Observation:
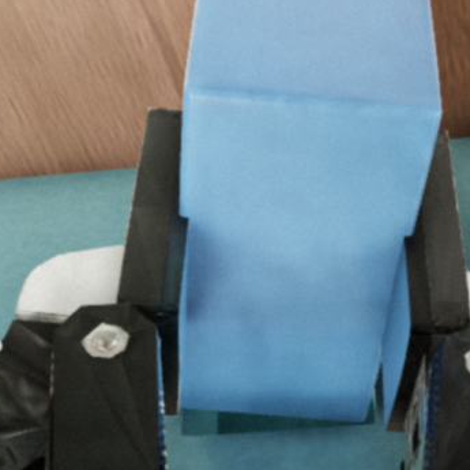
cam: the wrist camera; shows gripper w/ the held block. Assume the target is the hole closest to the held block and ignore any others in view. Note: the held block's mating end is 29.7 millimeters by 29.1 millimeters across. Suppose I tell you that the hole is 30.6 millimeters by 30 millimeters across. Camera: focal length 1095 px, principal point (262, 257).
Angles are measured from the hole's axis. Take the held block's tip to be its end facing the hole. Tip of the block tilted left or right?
Left
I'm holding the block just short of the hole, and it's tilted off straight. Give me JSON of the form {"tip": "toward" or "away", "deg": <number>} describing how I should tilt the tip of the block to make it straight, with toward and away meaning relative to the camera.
{"tip": "toward", "deg": 4}
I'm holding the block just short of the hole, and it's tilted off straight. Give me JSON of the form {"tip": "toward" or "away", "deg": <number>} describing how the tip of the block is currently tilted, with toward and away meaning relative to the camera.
{"tip": "away", "deg": 4}
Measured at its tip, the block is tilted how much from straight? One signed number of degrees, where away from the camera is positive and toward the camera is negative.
+4°
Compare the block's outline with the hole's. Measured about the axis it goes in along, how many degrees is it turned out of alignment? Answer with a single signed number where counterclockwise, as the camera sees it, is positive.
-3 degrees
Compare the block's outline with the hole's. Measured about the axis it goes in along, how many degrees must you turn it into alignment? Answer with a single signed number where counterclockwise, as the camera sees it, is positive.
+3 degrees
